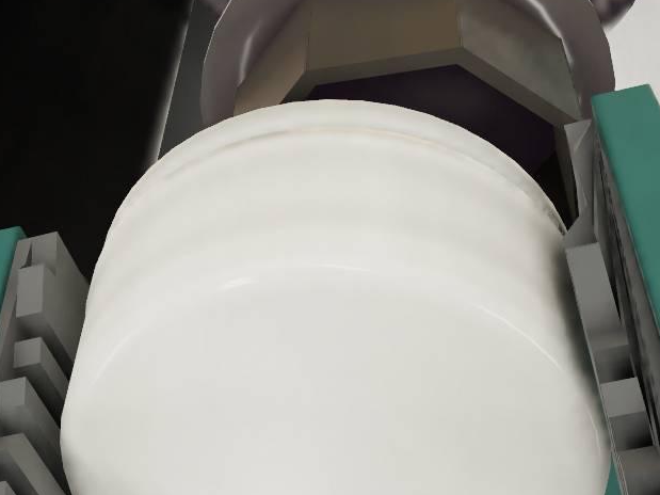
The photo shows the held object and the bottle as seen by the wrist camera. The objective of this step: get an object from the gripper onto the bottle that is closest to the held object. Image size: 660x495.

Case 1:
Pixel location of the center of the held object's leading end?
(336, 298)
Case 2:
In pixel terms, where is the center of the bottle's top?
(409, 215)
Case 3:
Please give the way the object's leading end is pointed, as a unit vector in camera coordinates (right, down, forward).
[0.06, -0.57, 0.82]
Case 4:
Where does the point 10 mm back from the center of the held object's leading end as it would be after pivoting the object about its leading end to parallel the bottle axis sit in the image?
(335, 387)
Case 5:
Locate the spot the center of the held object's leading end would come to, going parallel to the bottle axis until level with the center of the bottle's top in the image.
(336, 230)
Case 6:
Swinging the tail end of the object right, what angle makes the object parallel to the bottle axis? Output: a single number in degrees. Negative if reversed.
0.8
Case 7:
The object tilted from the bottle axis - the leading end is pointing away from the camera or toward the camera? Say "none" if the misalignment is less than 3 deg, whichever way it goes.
none
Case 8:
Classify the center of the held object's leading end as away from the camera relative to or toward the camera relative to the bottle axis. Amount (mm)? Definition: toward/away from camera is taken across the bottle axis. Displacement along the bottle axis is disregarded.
away, 1.4 mm
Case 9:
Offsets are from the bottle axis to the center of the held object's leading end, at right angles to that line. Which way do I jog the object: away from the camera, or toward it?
toward
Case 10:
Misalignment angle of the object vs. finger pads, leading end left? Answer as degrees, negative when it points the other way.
-0.7
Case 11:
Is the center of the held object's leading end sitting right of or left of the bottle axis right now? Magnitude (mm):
left, 6.1 mm
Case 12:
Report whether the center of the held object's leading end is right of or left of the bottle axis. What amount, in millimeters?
left, 6.1 mm
